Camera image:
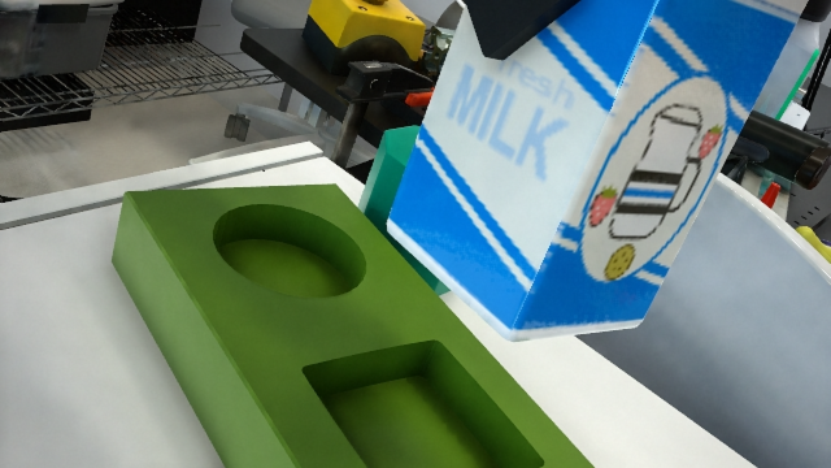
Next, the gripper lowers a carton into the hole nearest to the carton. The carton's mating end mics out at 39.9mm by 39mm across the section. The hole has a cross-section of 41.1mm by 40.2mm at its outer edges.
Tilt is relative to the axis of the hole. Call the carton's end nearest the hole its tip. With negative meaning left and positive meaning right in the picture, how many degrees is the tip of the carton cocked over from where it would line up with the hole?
2°

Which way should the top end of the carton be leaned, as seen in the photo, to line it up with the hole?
Right

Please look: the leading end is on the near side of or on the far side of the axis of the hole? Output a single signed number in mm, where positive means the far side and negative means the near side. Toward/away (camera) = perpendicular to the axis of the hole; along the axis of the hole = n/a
6

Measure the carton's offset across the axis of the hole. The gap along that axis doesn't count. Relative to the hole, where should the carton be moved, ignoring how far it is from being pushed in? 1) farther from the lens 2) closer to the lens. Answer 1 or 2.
2

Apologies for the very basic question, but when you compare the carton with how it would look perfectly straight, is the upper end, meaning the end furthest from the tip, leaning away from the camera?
Yes

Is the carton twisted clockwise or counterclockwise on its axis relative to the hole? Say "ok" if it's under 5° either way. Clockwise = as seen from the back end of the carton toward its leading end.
ok

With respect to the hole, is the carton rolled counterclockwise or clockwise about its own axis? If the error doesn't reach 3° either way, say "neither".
neither

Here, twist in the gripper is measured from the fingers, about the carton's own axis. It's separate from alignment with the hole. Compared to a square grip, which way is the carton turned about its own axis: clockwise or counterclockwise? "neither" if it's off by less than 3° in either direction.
neither
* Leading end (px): [509, 281]
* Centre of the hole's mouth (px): [423, 415]
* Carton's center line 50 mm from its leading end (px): [615, 37]
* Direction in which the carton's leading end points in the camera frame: [-0.33, 0.87, 0.37]
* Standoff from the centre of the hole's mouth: 35 mm
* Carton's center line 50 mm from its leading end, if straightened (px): [624, 46]
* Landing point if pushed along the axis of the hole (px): [447, 408]
